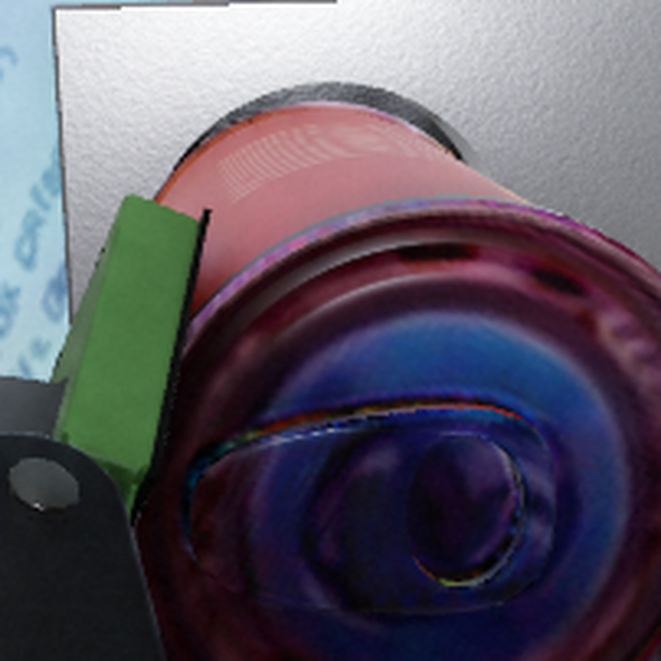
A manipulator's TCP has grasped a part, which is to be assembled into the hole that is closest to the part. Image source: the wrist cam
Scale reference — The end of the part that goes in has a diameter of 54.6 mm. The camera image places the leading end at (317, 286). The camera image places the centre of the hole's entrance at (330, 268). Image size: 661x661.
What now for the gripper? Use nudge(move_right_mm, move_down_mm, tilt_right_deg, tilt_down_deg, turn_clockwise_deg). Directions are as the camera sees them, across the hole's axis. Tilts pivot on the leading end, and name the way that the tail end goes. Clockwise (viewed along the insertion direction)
nudge(2.6, -1.7, -1, -2, 0)
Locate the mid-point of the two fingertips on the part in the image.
(412, 389)
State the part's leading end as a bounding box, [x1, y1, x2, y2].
[129, 101, 498, 463]
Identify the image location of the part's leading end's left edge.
(129, 290)
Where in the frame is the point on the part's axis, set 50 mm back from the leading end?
(374, 387)
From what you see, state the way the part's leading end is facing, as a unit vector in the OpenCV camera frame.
[-0.12, -0.17, 0.98]
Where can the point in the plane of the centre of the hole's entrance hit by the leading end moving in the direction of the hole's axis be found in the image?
(313, 279)
